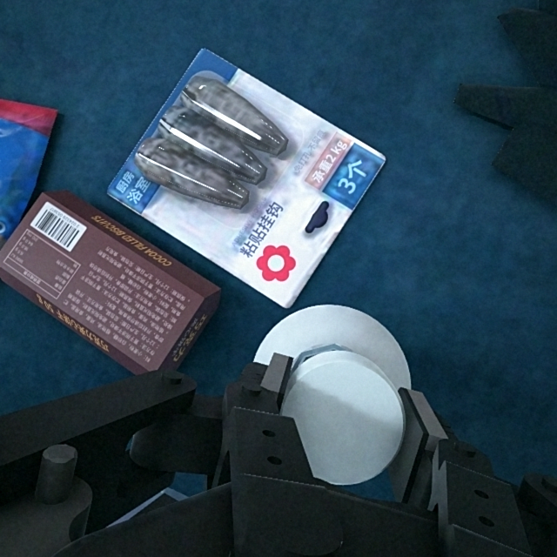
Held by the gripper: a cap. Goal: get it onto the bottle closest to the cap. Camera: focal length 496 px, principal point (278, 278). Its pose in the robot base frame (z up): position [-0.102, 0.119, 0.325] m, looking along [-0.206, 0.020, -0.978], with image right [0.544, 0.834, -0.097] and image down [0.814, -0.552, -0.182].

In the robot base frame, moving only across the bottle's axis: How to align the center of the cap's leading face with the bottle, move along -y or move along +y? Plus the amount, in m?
0.001 m +y

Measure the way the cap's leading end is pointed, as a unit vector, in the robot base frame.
[-0.14, 0.06, -0.99]

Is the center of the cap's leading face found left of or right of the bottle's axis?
right

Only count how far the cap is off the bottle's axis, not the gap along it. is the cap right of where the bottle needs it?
yes

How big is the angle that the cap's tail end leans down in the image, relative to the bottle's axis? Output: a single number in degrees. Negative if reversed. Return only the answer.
9

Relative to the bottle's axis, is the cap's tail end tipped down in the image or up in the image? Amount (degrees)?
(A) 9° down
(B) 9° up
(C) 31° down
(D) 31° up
A

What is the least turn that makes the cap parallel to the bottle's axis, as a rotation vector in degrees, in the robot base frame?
[-4, -8, 0]

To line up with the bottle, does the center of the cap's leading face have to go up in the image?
yes

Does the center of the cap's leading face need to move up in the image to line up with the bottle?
yes

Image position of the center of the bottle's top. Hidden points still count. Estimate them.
(329, 389)

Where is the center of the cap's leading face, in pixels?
(338, 407)

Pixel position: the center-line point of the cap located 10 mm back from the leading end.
(340, 415)

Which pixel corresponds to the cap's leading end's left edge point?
(282, 407)

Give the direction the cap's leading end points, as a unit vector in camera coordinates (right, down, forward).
[0.07, 0.03, 1.00]

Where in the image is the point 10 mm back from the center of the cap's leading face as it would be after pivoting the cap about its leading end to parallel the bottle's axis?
(339, 409)

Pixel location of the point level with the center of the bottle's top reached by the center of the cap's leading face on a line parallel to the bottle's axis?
(338, 406)

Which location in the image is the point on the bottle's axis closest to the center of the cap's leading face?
(329, 390)
